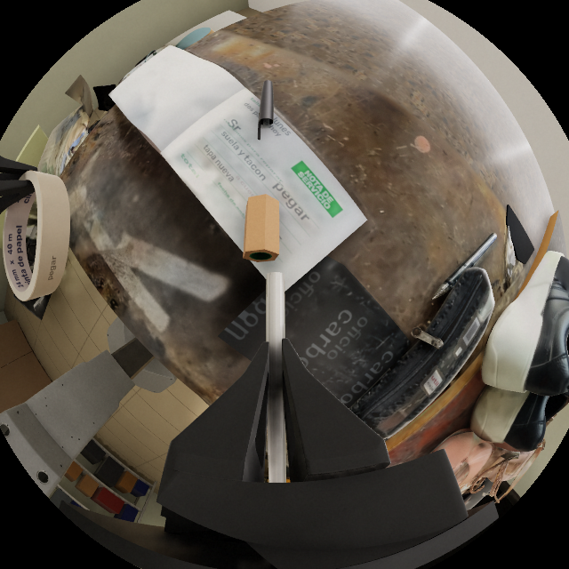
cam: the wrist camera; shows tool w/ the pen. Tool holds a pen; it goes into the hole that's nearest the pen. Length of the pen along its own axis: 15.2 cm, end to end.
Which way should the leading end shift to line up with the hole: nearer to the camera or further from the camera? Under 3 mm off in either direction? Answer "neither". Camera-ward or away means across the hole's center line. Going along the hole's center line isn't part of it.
neither

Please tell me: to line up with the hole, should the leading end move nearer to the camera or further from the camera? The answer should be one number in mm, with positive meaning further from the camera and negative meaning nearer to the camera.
-1.9

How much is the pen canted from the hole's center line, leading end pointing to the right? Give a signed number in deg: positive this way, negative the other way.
0

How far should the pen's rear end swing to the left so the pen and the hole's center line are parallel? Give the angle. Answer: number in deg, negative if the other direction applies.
0

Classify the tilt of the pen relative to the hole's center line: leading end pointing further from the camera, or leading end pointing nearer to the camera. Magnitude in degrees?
0°
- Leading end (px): x=275, y=274
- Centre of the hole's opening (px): x=260, y=256
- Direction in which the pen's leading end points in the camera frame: [-0.01, -0.97, 0.24]

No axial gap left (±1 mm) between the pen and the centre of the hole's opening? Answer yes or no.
No
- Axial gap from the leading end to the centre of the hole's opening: 10.2 mm
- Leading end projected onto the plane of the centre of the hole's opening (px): x=275, y=257
